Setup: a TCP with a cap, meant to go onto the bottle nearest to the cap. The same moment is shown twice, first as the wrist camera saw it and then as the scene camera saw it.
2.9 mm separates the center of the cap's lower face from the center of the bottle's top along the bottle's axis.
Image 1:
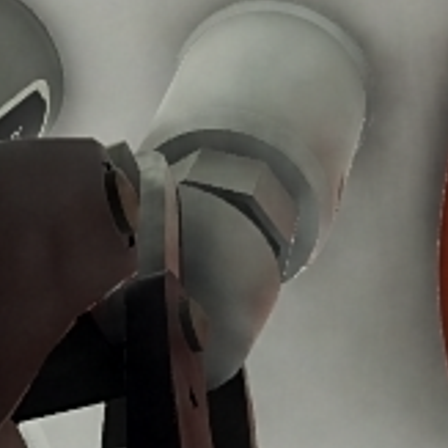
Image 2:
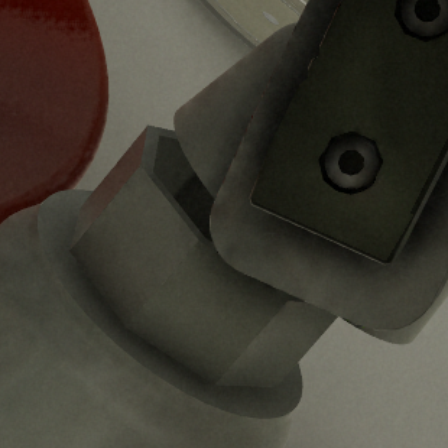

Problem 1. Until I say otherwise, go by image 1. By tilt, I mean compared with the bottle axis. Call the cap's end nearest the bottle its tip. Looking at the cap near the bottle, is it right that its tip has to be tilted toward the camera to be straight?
No
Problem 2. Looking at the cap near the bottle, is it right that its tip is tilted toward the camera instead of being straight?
Yes
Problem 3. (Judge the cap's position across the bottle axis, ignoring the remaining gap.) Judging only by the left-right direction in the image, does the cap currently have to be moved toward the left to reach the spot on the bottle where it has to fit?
No
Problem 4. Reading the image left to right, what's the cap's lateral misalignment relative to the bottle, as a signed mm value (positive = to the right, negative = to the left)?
-3.3 mm
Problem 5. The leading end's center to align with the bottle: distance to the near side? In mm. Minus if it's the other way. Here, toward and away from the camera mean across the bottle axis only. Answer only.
+2.8
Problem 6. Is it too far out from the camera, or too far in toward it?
Too far out from the camera, 2.8 mm.
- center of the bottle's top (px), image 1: (206, 254)
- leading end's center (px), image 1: (176, 269)
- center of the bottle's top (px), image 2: (246, 215)
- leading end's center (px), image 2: (298, 223)
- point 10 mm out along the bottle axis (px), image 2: (309, 141)
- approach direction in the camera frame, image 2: [-0.64, 0.73, 0.24]
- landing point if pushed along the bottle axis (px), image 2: (280, 244)
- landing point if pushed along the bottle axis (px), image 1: (180, 259)
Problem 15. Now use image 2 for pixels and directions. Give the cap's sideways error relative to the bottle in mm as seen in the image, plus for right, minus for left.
+4.3 mm
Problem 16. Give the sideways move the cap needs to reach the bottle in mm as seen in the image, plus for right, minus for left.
-4.3 mm
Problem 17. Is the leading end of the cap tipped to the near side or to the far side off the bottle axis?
near side
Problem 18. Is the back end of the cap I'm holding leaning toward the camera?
No.
